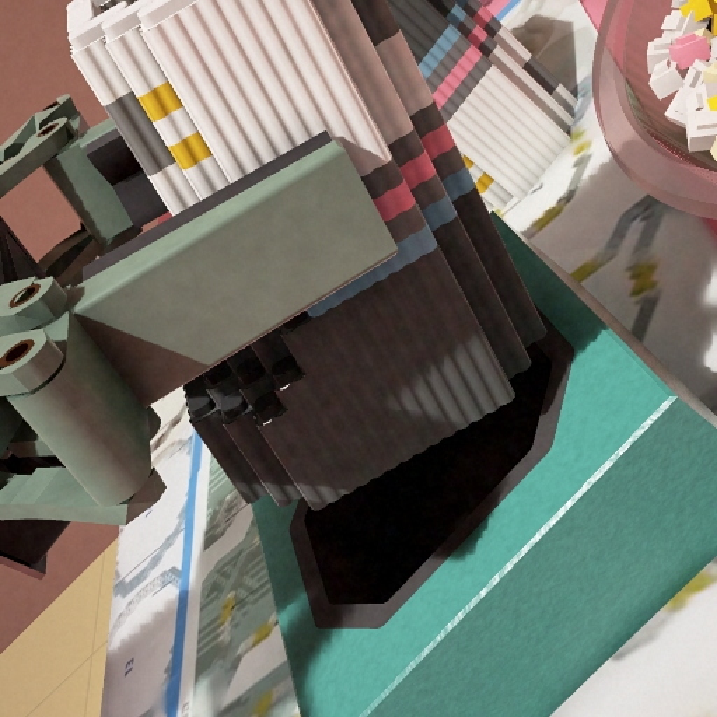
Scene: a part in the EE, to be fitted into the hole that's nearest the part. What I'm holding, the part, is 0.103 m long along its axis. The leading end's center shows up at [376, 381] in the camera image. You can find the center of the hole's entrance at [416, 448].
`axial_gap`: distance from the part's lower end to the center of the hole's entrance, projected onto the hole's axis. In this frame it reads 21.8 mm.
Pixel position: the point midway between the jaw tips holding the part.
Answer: [353, 109]
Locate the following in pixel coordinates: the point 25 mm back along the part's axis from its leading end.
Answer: [329, 301]
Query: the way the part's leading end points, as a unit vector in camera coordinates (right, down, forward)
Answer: [0.43, 0.72, 0.54]
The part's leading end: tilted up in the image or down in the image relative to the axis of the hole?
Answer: Down
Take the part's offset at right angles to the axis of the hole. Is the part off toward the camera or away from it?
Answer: toward
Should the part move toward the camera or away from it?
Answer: away
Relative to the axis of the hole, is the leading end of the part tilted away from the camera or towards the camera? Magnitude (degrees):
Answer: 8.4° away
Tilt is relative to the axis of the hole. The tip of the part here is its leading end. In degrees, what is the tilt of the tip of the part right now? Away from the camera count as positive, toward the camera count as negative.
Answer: +8.4°
